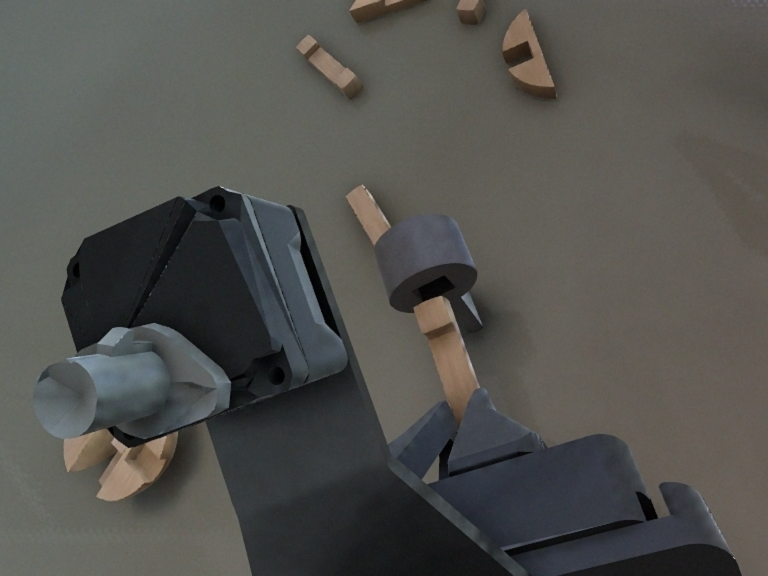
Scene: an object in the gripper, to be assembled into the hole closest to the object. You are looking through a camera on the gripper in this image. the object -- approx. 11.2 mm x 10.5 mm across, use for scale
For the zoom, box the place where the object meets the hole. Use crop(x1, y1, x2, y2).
crop(360, 260, 520, 420)
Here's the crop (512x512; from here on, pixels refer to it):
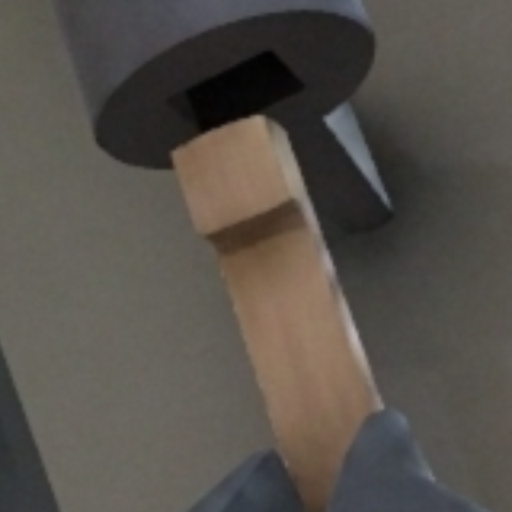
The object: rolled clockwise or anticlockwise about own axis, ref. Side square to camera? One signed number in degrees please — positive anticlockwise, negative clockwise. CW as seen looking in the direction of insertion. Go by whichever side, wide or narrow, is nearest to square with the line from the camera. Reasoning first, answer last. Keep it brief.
Across its leading end, its midline runs from x=180, y=151 to x=270, y=113
Square to the camera, that would run from x=177, y=148 to x=272, y=116
So it's rolled about 12° anticlockwise
Final answer: 12
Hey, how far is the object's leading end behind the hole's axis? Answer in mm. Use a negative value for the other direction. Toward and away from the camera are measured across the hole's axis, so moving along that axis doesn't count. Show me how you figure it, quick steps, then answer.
Leading end at x=225, y=132, hole at x=236, y=94
Gap along the axis ≈ 6.0 mm
Pushed straight in, it lands at x=208, y=87
Its miss has a component of 15.6 px toward the viewer
Scale that way ≈ 3.96 px/mm
Offset = 15.6 / 3.96 = 3.9 mm
Final answer: -3.9
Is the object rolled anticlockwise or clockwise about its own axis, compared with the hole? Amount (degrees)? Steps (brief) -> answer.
Across its leading end, its midline runs from x=180, y=151 to x=270, y=113
Matched to the hole, that would run from x=180, y=151 to x=270, y=112
So it's rolled about 1° clockwise
Final answer: clockwise, 1°
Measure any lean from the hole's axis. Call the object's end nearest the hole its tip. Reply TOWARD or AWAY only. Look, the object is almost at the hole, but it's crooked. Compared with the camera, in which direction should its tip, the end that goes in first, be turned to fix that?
AWAY
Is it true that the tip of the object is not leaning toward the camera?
No
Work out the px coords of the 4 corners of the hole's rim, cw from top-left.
x=162, y=100, x=270, y=48, x=307, y=88, x=204, y=137
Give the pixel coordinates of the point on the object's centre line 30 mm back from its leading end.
x=312, y=385
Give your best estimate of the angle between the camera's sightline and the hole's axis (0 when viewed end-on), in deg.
63°
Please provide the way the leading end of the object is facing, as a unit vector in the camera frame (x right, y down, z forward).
[-0.28, -0.89, 0.36]
